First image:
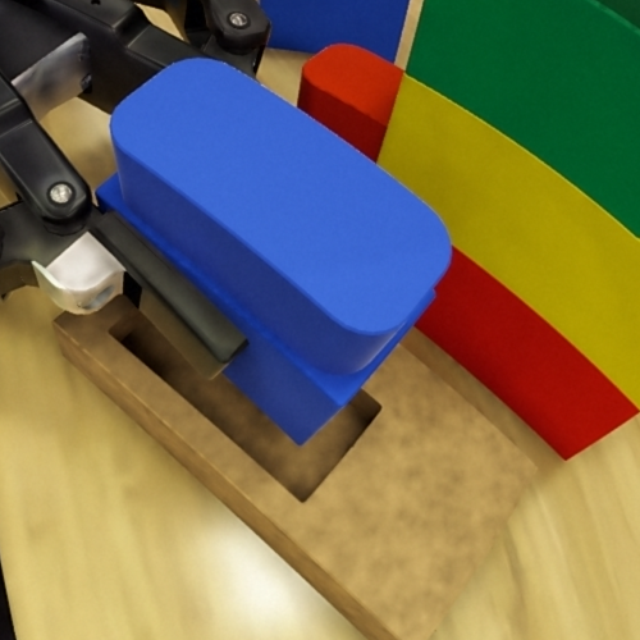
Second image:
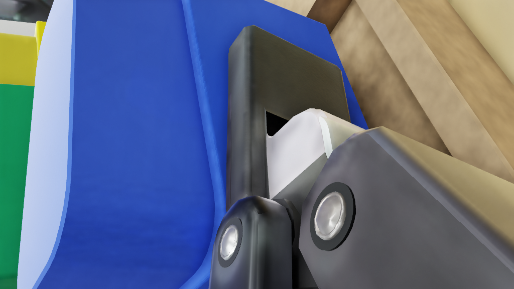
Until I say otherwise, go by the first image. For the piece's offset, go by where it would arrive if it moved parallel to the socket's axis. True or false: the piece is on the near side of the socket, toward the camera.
False

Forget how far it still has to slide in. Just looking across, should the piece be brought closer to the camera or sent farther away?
closer

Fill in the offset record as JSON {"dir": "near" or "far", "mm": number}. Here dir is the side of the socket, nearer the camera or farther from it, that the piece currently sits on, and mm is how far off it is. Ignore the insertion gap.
{"dir": "far", "mm": 11.5}

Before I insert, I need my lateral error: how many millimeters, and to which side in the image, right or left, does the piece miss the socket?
2.5 mm, left

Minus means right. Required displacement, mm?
-2.5 mm

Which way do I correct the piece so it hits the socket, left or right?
right

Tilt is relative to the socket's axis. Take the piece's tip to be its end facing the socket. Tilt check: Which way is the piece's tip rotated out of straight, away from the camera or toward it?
The tip is rotated 9° away from the camera.

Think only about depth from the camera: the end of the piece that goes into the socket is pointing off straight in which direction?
Away from the camera

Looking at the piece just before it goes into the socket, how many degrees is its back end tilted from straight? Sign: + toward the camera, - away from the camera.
+9°
